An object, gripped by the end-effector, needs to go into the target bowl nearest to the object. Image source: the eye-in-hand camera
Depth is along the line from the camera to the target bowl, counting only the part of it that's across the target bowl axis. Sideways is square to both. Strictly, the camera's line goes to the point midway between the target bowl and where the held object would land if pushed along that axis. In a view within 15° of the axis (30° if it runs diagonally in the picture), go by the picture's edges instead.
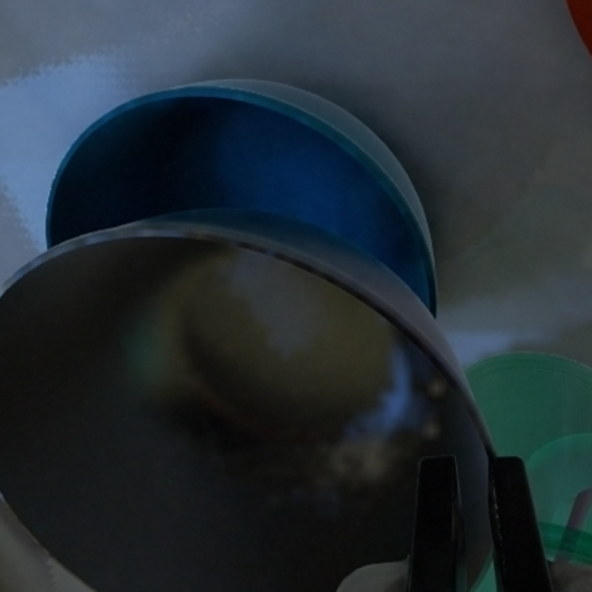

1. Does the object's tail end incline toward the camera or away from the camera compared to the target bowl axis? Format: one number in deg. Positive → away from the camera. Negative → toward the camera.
-1
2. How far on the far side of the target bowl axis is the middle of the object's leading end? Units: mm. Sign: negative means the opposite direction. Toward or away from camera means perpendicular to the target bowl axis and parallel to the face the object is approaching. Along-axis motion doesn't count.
5.2
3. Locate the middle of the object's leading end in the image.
(283, 343)
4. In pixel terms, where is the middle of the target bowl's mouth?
(232, 284)
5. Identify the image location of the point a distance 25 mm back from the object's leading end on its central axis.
(253, 401)
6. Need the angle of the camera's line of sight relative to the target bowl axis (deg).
38 deg
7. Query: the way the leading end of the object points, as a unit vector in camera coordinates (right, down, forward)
[0.20, -0.40, 0.90]
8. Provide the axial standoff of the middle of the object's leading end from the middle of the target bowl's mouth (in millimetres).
3.0 mm
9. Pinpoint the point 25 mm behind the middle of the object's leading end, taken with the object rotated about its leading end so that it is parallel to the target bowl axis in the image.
(251, 402)
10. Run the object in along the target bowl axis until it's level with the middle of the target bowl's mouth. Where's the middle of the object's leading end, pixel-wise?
(286, 337)
